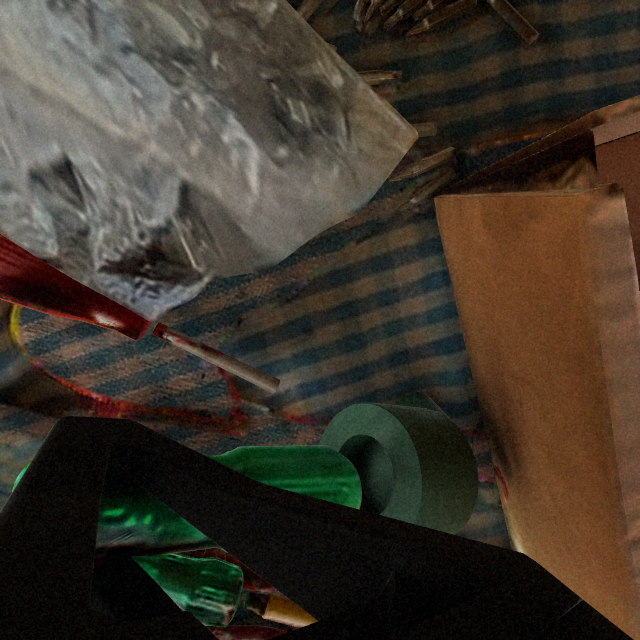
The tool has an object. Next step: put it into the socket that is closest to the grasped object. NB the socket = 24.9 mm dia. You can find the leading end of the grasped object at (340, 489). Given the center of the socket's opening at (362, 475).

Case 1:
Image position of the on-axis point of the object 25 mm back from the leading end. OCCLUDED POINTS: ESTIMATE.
(268, 496)

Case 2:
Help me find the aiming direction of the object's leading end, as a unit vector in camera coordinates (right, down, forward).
[0.74, 0.18, 0.65]

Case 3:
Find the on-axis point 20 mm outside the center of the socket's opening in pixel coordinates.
(314, 478)

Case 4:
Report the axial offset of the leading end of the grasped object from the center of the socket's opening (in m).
0.015 m

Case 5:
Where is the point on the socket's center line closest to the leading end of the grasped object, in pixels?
(328, 477)

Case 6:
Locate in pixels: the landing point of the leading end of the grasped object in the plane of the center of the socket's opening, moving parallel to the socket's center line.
(375, 486)

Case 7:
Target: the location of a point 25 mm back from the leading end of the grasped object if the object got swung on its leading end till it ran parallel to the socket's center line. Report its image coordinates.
(268, 495)

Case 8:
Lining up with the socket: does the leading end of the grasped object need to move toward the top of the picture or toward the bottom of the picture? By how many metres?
Up, 0.003 m

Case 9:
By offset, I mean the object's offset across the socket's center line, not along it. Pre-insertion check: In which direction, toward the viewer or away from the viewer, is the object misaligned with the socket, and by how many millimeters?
Toward the viewer, 5 mm

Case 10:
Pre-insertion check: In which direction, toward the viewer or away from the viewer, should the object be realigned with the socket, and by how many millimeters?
Away from the viewer, 5 mm

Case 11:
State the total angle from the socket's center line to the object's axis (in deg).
0 deg
